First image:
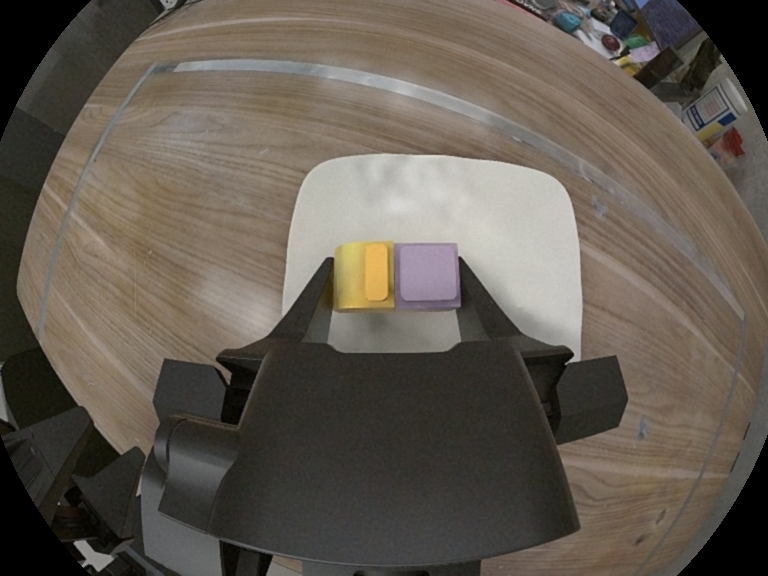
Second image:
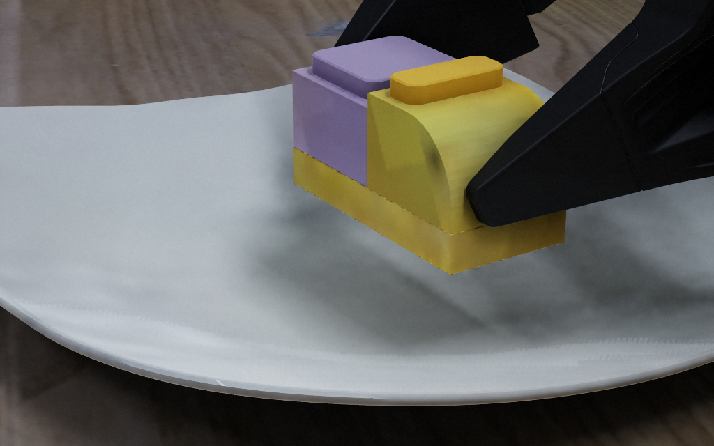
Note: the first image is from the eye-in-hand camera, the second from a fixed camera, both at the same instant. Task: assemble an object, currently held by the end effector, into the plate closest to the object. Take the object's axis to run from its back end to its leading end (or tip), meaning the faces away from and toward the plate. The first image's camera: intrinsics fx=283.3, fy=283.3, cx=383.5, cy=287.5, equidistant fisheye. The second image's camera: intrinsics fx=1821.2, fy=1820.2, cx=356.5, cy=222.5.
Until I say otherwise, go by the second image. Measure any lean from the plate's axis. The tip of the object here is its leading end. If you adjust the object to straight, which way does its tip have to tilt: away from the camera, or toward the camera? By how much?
Toward the camera, 3 degrees

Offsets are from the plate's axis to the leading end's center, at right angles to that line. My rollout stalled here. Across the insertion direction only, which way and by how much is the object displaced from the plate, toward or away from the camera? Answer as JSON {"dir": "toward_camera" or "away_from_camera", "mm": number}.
{"dir": "toward_camera", "mm": 34.5}

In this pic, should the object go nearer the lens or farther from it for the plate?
Farther

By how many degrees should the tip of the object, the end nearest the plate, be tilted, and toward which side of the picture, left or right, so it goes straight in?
3° to the left

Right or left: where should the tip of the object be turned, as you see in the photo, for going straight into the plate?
left

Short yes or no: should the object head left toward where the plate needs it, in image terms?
Yes
